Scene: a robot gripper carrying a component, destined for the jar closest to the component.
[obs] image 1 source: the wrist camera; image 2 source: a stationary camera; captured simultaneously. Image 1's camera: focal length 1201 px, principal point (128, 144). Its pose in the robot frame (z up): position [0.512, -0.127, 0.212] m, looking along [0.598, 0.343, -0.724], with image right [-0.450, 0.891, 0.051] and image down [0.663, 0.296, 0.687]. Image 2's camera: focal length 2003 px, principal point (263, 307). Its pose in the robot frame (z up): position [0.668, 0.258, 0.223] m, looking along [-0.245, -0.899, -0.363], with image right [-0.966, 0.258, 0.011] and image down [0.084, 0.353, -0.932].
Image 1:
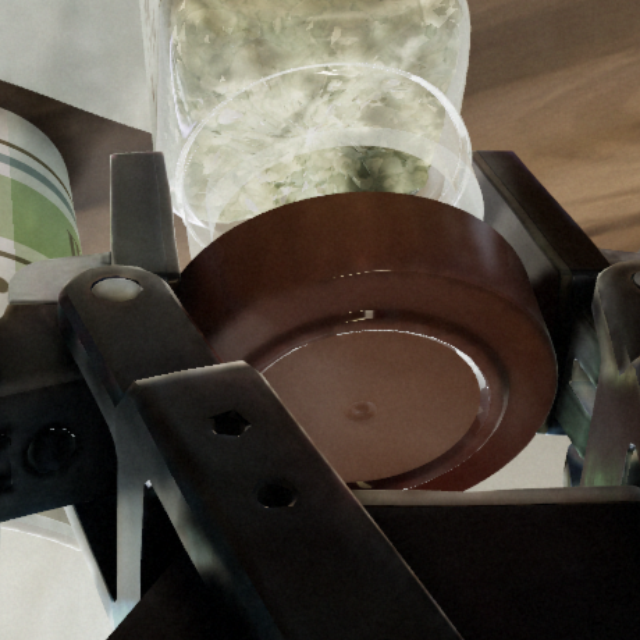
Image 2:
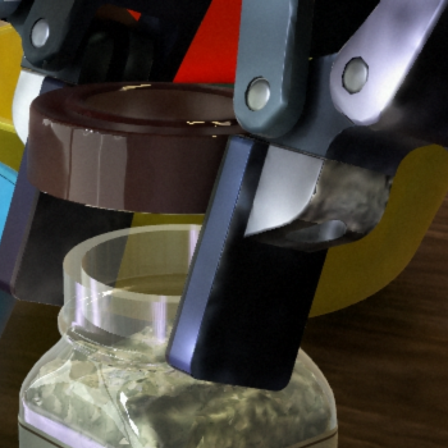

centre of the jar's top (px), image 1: (336, 234)
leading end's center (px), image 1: (343, 328)
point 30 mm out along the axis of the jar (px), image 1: (383, 436)
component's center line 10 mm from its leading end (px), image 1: (356, 394)
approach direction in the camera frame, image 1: [-0.05, -0.69, 0.72]
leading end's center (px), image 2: (164, 181)
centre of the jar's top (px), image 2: (177, 261)
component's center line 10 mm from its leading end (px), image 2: (166, 120)
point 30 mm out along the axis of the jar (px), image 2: (176, 85)
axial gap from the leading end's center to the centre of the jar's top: 13.9 mm
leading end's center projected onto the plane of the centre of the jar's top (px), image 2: (165, 261)
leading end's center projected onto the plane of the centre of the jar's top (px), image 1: (323, 243)

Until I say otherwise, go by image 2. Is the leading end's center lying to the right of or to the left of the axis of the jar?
left

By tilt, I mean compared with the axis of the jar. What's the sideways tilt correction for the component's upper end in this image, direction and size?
Left, 3°

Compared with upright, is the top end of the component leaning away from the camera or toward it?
away

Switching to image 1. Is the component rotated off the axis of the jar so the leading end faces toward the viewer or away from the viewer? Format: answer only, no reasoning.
away
